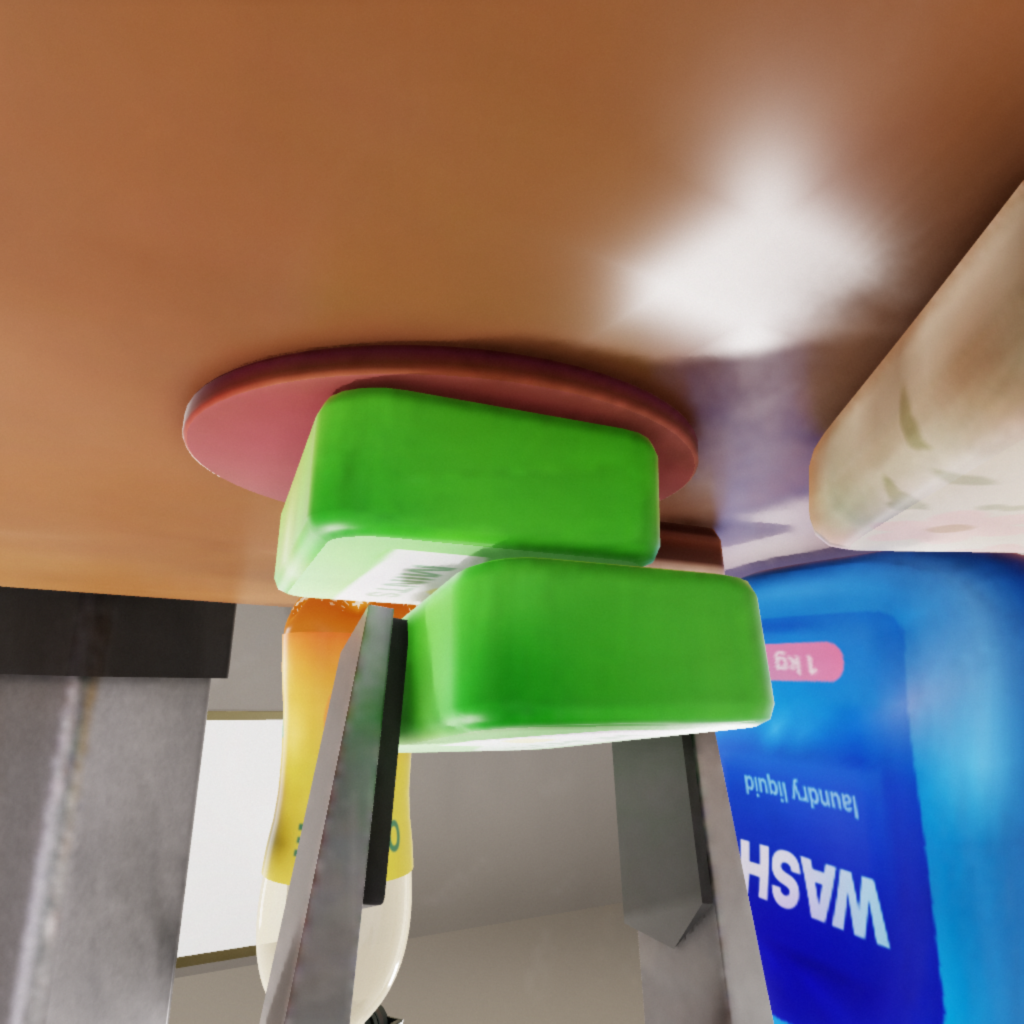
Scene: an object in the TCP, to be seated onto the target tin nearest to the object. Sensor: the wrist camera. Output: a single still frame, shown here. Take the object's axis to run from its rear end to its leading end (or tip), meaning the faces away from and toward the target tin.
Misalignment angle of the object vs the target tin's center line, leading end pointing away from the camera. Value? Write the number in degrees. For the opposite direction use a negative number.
7
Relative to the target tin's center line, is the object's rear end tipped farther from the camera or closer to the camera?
closer
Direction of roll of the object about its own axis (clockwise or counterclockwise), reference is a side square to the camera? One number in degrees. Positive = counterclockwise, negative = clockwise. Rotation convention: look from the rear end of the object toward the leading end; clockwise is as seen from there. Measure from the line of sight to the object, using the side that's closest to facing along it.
-24
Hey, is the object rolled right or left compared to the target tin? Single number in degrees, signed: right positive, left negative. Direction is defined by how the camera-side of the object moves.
1
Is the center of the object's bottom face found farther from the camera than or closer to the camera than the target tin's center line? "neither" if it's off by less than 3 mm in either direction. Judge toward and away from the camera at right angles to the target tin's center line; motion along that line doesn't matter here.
farther
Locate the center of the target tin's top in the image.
(432, 583)
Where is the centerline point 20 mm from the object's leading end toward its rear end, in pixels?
(523, 733)
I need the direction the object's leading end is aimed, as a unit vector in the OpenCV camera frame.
[-0.03, -0.94, 0.35]
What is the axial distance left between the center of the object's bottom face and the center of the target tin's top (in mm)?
6.5 mm
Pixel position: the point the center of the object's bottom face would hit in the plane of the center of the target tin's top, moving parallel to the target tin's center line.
(519, 589)
